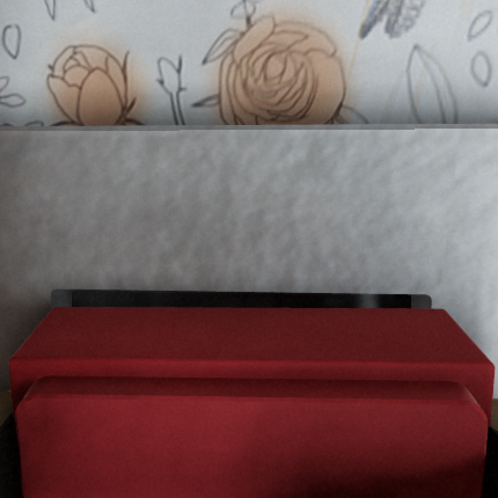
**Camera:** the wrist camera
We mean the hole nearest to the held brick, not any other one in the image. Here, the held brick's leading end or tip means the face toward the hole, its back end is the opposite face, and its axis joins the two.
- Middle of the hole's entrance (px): (236, 387)
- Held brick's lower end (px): (245, 397)
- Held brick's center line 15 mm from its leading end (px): (245, 451)
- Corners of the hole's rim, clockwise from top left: (51, 288), (431, 294), (429, 489), (51, 475)
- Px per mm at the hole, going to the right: 5.8
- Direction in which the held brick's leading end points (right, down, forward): [0.07, -0.19, 0.98]
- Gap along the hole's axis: 3.0 mm
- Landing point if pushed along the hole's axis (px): (245, 391)
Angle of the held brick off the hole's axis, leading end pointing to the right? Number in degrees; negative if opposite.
-1
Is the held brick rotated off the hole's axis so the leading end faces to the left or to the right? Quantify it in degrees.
1° left
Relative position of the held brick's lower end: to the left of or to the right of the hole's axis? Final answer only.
Right
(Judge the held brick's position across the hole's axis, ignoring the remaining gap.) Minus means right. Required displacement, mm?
1.5 mm
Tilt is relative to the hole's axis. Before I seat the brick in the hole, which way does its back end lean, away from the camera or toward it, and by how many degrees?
Away from the camera, by 10 degrees.
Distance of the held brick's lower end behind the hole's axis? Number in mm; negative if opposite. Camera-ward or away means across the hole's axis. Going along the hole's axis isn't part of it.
0.6
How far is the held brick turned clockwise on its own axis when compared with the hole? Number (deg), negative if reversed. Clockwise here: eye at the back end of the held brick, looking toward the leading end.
-1
